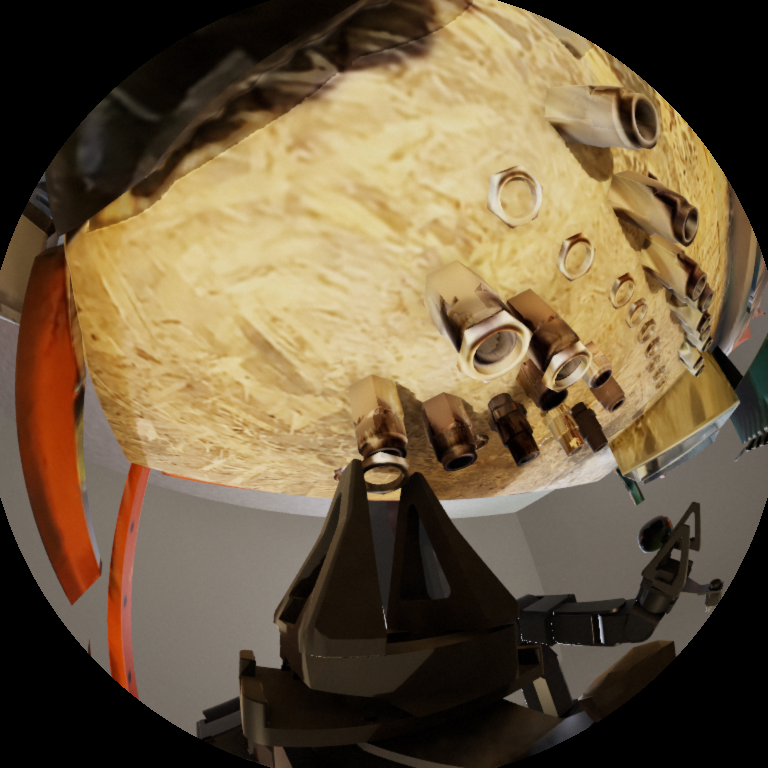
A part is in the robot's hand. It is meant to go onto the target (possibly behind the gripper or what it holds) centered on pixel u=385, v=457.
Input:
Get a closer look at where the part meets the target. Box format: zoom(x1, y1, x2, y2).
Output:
zoom(320, 410, 440, 530)
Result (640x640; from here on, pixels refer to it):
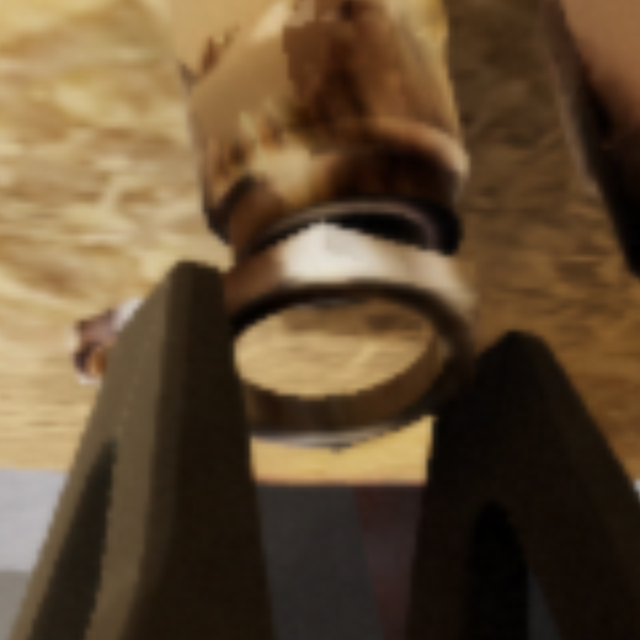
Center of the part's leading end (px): (328,332)
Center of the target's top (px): (349,254)
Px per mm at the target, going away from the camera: 5.1
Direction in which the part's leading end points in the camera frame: [-0.12, -0.55, 0.83]

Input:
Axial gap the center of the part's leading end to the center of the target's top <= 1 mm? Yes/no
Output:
No
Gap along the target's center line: 7.6 mm
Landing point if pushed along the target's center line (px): (313,258)

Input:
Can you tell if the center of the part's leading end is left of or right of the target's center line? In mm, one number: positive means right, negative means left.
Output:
-3.2

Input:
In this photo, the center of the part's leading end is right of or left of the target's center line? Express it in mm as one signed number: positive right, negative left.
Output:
-3.2

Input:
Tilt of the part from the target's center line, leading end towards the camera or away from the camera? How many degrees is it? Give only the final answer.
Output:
Away, 13°

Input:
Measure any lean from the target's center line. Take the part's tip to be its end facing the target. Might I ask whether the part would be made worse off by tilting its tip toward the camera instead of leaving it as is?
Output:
No

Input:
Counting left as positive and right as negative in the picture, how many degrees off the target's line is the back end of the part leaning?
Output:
2°

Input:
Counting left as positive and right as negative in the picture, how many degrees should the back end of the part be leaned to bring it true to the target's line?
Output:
-2°
